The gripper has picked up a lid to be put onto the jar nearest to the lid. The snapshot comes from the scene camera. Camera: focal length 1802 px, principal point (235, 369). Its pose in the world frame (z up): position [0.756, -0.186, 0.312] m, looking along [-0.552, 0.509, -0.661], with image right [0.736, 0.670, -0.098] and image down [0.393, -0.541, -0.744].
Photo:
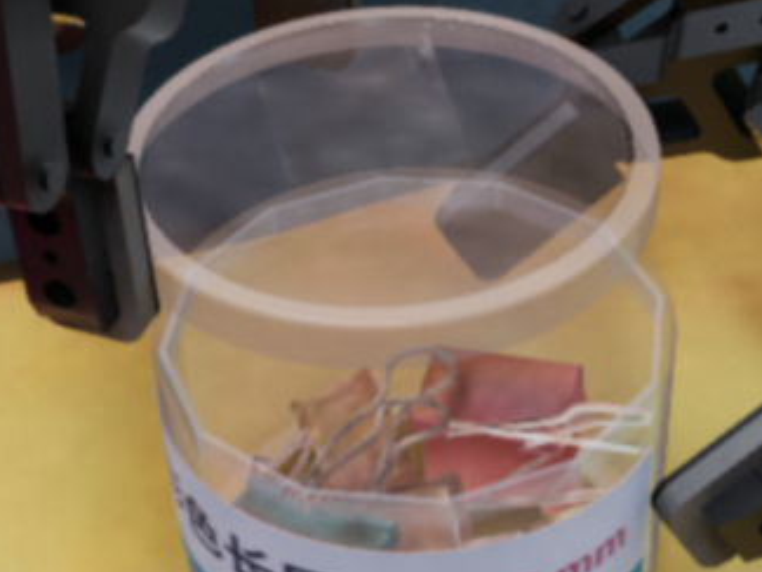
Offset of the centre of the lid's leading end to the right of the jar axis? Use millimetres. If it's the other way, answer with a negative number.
-3.4
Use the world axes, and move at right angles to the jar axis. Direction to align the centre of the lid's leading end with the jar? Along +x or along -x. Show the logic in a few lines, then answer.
Move right ≈ 3.4 mm, along [0.76, 0.65, 0.00]
Move to the far side ≈ -23.8 mm, along [-0.65, 0.76, 0.00]
x: 3.4 × 0.76 + -23.8 × -0.65 = 18.1 mm
Answer: +x
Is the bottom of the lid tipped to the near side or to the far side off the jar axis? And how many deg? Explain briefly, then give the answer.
If it were straight, the lid would be seen about 54° from end-on
It's seen about 53° from end-on
Its top leans 54 - 53 = 1° to the near side, so its bottom points to the far side
Answer: far side, 1 degree
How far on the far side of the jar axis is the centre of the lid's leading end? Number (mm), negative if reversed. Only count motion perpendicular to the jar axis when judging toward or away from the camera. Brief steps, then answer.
Bottom at (384, 190), jar at (410, 323)
Gap along the axis ≈ 12.7 mm
Pushed straight on, it lands at (387, 244)
Its miss has a component of 80.6 px to the far side
Scale that way ≈ 3.39 px/mm
Offset = 80.6 / 3.39 = 23.8 mm
Answer: 23.8
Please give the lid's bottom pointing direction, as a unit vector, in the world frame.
[-0.01, 0.00, -1.00]
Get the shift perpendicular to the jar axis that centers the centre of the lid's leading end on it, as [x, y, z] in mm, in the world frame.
[18.0, -15.9, 0.0]
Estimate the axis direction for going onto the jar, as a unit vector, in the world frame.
[0.00, 0.00, -1.00]
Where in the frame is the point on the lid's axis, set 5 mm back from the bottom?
(383, 168)
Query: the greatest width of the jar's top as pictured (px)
502 px
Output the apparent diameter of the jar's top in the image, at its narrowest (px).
324 px
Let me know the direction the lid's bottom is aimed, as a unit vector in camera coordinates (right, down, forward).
[0.09, 0.74, 0.67]
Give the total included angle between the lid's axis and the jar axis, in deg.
1 degree
